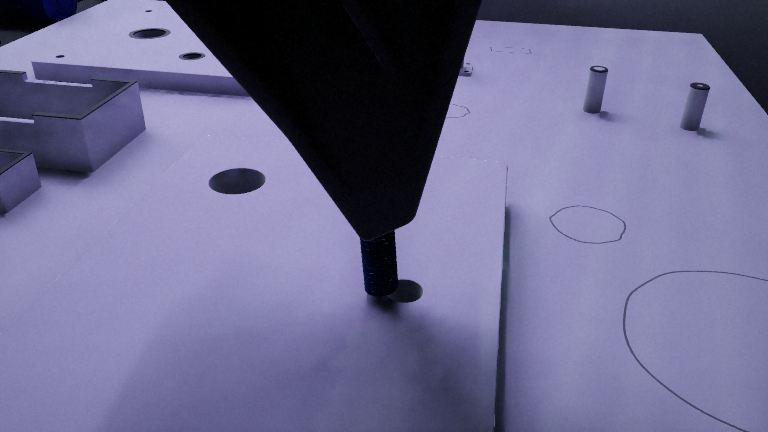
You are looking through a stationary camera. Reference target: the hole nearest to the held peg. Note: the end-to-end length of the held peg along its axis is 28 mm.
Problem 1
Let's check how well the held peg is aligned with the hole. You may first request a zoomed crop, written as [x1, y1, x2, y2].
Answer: [330, 210, 460, 340]
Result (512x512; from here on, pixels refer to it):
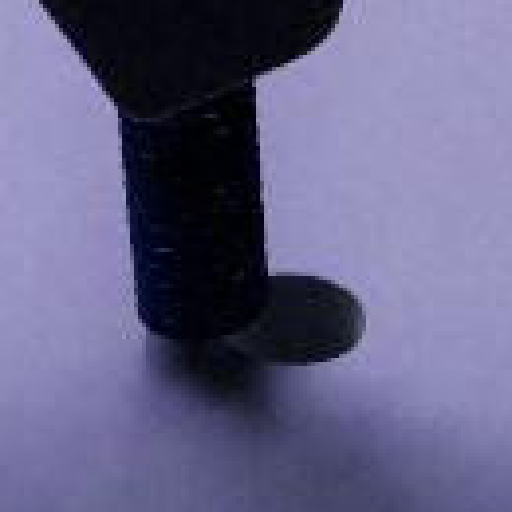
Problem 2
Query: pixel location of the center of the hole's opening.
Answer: [292, 317]
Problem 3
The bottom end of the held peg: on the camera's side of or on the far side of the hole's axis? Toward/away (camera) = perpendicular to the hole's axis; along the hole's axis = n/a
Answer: camera's side
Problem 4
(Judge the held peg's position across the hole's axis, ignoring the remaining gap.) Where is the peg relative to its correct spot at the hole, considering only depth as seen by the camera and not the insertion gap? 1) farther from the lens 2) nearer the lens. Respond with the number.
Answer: 2
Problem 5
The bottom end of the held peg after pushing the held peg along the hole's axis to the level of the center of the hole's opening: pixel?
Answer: [202, 336]
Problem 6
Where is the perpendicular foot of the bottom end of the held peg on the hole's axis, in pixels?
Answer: [293, 283]
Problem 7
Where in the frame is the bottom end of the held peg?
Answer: [202, 303]
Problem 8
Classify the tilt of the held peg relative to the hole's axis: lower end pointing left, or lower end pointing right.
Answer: right
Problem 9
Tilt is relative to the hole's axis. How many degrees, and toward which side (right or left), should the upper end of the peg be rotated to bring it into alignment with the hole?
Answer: 4.5° to the right
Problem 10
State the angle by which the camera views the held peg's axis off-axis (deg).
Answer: 52.9 degrees
